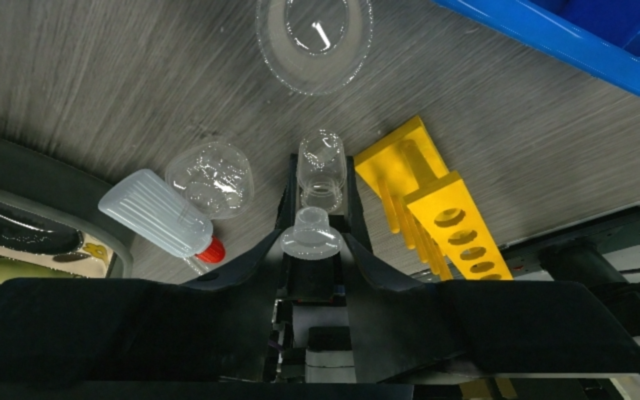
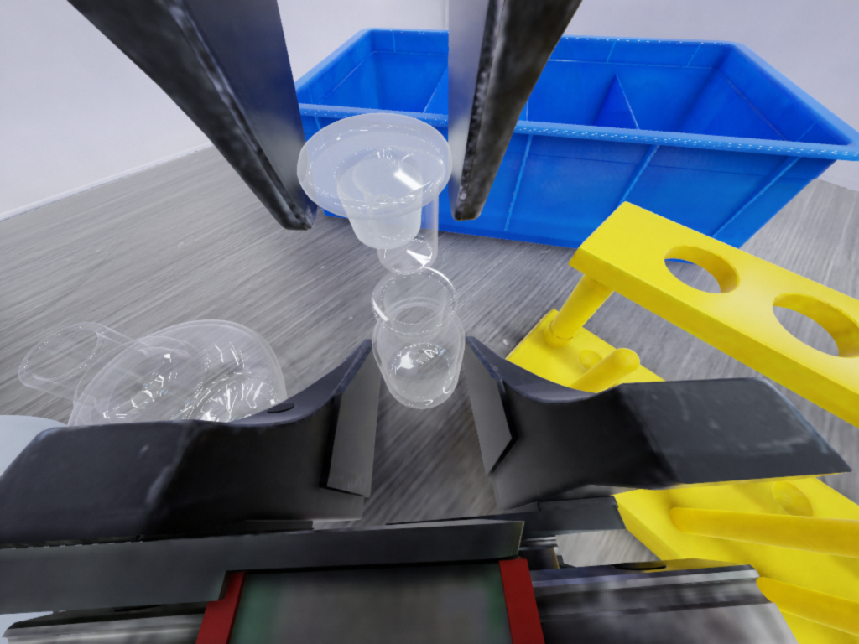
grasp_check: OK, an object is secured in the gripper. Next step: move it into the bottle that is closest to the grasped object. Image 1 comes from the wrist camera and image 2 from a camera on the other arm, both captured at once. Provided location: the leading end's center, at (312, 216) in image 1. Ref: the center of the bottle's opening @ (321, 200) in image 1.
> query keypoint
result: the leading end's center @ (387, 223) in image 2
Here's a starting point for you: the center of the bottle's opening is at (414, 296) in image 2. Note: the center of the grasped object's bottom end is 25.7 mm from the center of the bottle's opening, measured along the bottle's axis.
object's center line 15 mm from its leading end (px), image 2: (379, 180)
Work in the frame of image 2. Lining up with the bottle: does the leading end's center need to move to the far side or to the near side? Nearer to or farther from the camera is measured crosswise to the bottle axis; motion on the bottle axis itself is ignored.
near side
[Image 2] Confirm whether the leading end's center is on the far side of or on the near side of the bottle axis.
far side
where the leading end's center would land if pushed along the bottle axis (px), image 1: (313, 190)
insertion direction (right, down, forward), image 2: [0.02, 0.53, 0.85]
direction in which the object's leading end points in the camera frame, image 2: [0.00, 0.46, 0.89]
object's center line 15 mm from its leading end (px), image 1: (311, 235)
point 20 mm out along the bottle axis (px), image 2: (410, 258)
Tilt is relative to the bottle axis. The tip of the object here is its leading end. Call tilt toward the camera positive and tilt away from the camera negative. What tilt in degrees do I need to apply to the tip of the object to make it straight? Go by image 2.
+5.2°
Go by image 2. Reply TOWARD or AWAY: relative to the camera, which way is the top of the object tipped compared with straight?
TOWARD
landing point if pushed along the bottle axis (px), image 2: (396, 277)
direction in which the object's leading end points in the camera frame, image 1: [0.00, -0.76, 0.66]
